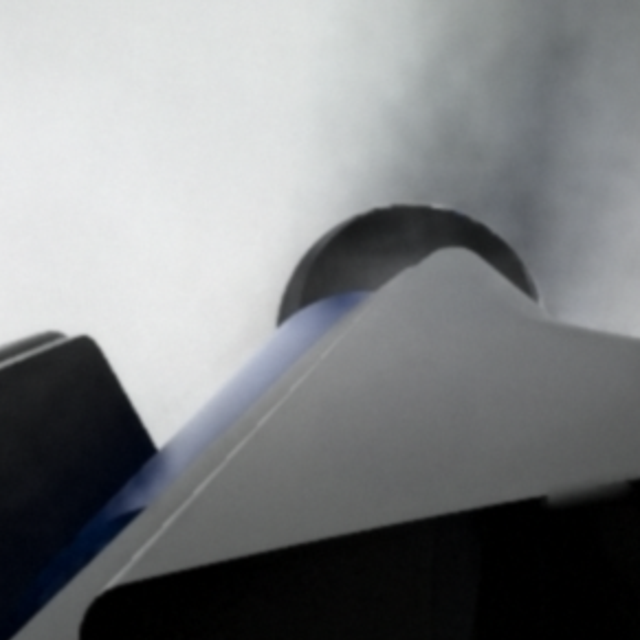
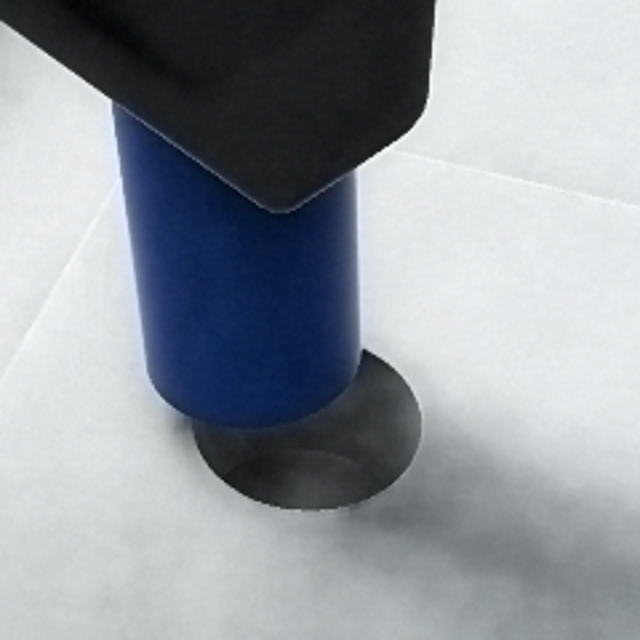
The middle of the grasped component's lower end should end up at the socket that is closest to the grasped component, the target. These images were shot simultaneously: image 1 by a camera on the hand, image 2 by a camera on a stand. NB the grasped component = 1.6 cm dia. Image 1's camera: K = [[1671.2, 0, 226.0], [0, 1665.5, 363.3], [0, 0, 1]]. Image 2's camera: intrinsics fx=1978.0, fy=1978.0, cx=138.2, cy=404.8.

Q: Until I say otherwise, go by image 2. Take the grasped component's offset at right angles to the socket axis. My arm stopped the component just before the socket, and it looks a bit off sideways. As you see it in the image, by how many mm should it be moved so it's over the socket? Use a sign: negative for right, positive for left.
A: -4.1 mm

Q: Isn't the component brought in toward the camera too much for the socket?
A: No

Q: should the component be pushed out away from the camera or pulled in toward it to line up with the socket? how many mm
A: pulled in toward the camera, 3.3 mm

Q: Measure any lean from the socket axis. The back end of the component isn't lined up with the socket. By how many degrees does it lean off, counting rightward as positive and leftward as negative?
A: -4°

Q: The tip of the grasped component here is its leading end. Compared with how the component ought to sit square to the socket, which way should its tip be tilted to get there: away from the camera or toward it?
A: Away from the camera
